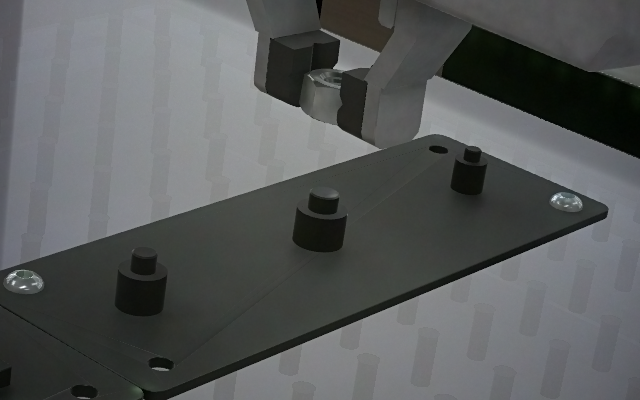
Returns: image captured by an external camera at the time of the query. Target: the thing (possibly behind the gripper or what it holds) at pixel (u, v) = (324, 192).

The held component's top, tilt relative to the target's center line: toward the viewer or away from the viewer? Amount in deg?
Away, 3 deg

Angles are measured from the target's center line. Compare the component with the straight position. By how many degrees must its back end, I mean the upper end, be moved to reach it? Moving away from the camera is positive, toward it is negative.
-3°
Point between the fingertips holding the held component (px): (333,120)
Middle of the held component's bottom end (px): (336,115)

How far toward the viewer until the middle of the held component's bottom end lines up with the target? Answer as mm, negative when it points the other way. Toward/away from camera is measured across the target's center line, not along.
-0.9
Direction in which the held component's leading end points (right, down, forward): [-0.18, 0.92, 0.34]
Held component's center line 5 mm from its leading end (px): (339,97)
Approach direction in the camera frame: [-0.14, 0.91, 0.39]
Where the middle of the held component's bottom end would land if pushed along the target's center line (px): (324,193)

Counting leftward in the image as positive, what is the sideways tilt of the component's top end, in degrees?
-2°
